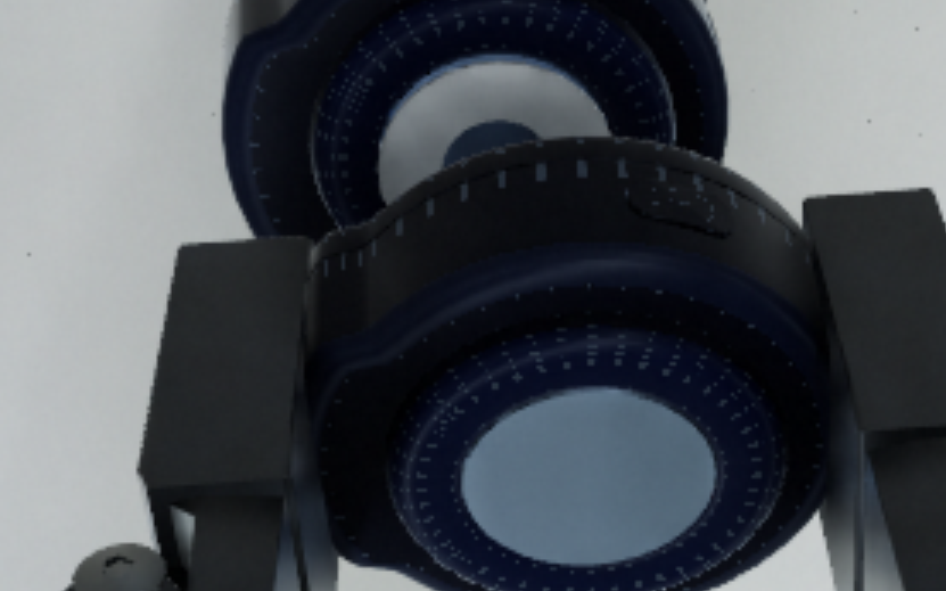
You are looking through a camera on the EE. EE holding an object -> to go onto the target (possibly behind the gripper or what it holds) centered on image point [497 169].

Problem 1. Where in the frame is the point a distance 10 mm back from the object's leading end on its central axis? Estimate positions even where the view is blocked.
(570, 454)
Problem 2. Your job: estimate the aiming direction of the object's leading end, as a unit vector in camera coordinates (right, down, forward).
[-0.07, -0.70, 0.71]
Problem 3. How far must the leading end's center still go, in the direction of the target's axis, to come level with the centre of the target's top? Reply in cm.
1.00 cm
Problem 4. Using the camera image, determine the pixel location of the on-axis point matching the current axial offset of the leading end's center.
(510, 260)
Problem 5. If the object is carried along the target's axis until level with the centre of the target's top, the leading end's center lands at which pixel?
(545, 236)
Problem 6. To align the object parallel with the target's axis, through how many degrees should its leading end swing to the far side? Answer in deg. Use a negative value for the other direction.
9
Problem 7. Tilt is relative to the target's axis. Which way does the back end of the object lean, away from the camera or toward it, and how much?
Away from the camera, 9 degrees.
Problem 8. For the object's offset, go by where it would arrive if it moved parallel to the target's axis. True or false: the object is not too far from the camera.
False
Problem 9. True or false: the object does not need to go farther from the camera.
True
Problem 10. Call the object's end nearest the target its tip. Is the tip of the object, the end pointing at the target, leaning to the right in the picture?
Yes
